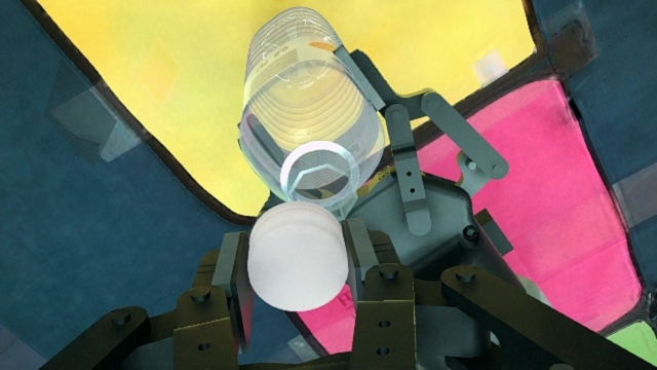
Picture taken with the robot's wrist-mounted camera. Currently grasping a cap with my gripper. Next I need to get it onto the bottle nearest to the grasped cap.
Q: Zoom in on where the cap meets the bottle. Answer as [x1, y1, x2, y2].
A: [180, 80, 390, 290]
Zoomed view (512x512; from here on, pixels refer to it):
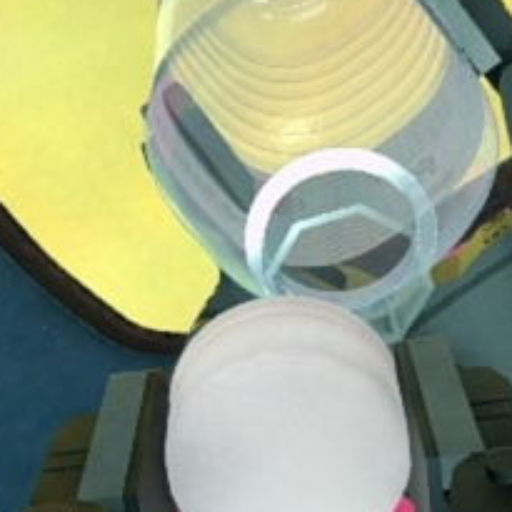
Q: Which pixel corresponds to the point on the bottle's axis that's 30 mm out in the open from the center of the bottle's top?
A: [369, 387]
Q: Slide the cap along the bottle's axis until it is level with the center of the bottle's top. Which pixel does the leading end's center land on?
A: [277, 307]
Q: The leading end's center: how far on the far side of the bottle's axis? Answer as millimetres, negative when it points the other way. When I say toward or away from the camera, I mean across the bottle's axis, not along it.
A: +2.4
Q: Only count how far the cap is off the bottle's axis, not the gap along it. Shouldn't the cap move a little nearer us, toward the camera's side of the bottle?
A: Yes
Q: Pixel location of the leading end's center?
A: [286, 400]
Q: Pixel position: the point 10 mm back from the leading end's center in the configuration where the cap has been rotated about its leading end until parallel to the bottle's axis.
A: [290, 442]
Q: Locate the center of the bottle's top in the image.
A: [349, 283]
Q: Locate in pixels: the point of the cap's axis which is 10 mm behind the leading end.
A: [287, 437]
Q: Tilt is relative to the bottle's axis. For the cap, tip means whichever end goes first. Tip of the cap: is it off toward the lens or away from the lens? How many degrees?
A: Away from the lens, 4°
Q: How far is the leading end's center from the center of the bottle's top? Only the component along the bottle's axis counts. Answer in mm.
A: 26.5 mm
